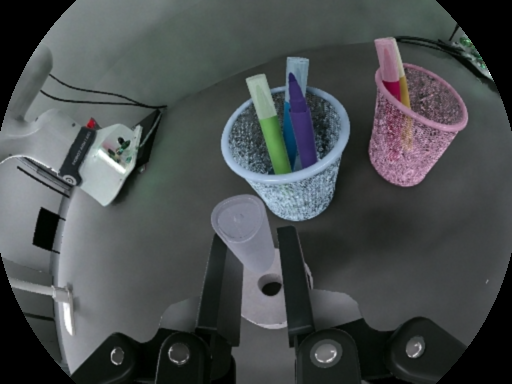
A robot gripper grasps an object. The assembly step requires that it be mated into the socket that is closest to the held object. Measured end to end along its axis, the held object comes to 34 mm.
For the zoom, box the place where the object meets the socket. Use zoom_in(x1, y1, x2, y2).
zoom_in(130, 190, 310, 370)
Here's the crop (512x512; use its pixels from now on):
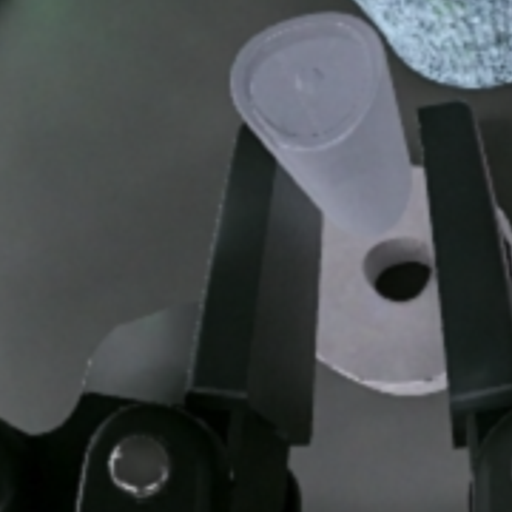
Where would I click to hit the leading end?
(364,187)
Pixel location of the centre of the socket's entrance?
(398,267)
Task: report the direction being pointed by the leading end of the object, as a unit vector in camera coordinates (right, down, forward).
[0.17, 0.62, 0.77]
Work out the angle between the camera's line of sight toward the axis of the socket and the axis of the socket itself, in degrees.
19°
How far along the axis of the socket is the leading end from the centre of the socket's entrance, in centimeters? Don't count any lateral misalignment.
5.58 cm
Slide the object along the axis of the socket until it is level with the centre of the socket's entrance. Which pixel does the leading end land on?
(402,285)
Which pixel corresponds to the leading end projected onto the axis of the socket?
(359,161)
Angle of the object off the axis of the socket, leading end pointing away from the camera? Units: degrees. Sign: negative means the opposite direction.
8
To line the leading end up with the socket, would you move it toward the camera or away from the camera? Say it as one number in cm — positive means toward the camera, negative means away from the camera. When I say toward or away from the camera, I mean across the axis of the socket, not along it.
-0.48
